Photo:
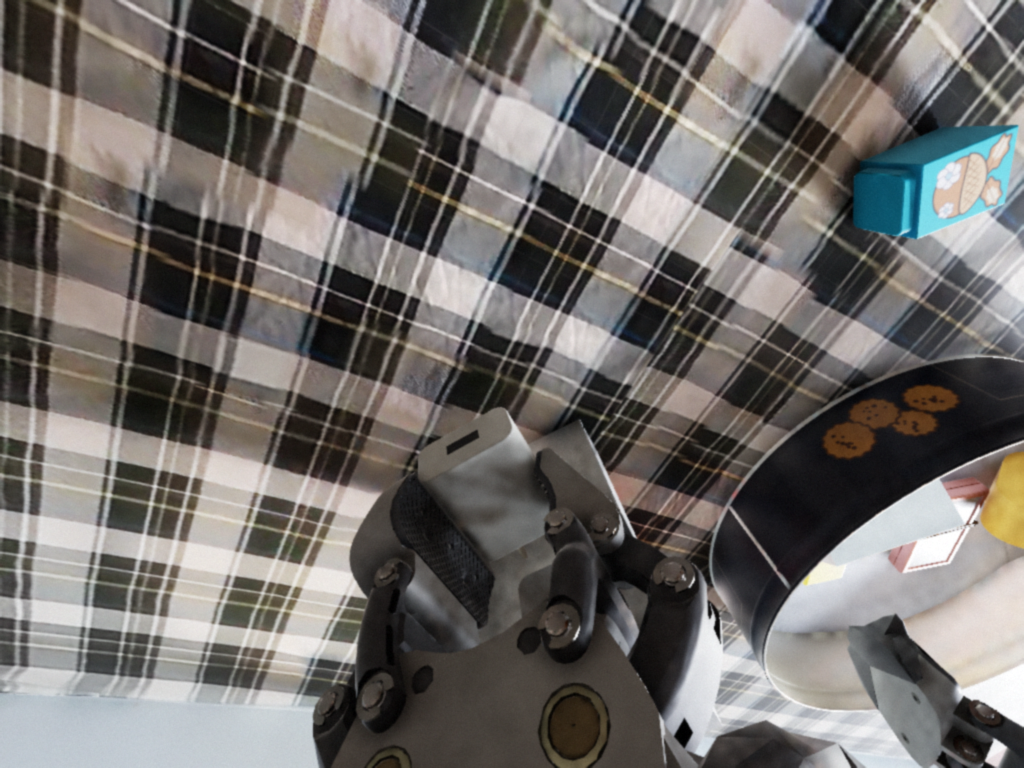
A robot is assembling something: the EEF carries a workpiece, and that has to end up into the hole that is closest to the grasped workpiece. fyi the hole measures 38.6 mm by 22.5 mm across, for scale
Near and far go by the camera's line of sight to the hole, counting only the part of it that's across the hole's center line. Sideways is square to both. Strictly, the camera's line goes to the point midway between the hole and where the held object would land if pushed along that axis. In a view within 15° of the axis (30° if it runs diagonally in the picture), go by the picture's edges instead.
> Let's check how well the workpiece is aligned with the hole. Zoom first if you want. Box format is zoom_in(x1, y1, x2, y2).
zoom_in(390, 350, 690, 650)
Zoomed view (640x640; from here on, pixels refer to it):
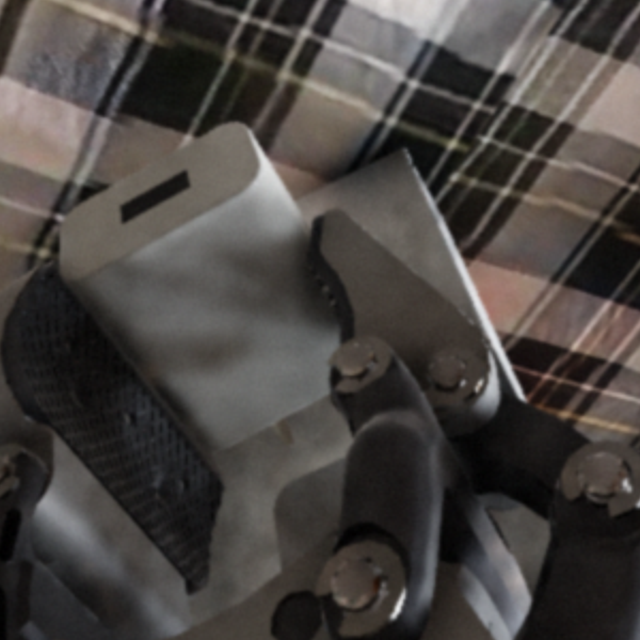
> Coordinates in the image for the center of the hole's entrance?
(372, 502)
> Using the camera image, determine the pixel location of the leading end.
(317, 422)
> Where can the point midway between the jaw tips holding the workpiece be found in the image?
(235, 274)
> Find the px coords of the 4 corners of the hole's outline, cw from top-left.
(270, 490), (451, 409), (490, 516), (286, 603)
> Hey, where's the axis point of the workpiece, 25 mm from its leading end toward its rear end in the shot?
(260, 342)
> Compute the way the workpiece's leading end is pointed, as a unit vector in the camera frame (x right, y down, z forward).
[0.45, 0.76, 0.47]
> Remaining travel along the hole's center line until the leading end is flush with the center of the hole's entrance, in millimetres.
3 mm
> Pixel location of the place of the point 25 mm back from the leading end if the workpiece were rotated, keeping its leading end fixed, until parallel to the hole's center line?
(258, 344)
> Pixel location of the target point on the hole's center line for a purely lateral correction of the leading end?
(365, 493)
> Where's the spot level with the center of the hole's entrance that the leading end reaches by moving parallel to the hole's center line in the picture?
(324, 430)
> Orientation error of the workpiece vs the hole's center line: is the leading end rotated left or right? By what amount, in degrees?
1° left
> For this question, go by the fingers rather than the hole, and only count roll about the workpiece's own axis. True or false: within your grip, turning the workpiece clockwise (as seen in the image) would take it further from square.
False
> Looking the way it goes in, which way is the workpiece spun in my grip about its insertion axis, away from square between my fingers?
Counterclockwise
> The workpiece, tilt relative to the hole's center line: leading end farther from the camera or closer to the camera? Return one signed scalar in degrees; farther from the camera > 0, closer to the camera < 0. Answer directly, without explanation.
0
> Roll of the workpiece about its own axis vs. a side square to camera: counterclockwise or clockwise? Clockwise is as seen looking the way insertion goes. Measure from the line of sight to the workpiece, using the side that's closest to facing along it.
Clockwise
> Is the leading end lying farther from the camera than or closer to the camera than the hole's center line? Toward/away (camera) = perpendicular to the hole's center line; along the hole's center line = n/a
Farther
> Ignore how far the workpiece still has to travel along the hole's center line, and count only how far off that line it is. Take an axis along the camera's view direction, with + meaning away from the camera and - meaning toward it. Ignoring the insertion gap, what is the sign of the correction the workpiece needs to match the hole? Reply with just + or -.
-
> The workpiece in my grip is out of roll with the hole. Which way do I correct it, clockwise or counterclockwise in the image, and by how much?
Clockwise, by 5°.
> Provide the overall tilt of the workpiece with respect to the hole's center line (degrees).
1
